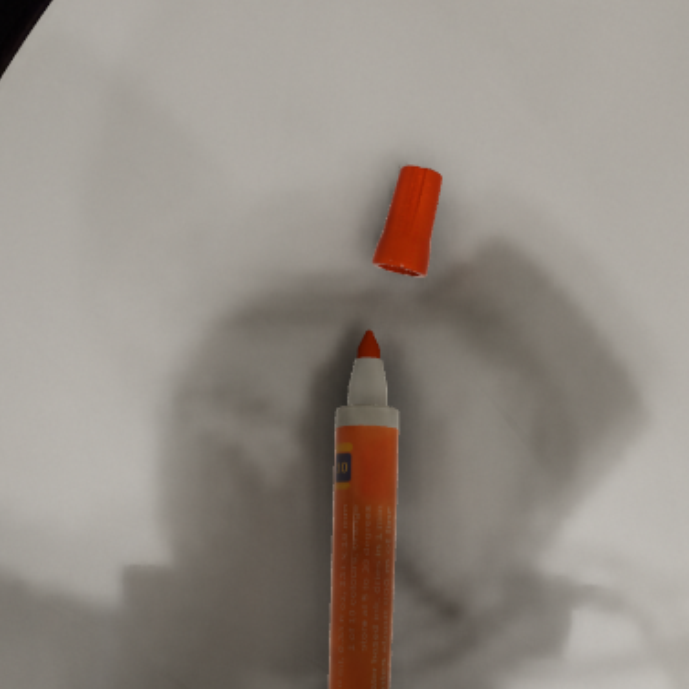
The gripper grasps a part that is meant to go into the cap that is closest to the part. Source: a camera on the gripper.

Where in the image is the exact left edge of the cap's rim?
(377, 265)

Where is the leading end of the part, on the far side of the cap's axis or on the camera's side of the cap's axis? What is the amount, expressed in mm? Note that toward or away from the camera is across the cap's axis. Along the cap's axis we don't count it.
Can't tell exactly from this view: probably between 11.0 mm to the camera's side and 6.0 mm to the far side. I'd look again from closer, or from another side.

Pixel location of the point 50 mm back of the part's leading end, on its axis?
(364, 519)

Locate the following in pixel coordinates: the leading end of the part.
(369, 329)

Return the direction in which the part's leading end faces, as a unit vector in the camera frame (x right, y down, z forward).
[0.03, -1.00, 0.04]

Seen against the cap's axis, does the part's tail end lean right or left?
right

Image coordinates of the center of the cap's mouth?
(398, 270)

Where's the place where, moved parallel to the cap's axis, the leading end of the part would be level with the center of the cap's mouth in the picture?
(383, 267)

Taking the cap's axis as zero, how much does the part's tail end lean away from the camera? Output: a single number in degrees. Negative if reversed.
-15

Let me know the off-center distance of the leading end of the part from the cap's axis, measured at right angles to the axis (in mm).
4.6 mm
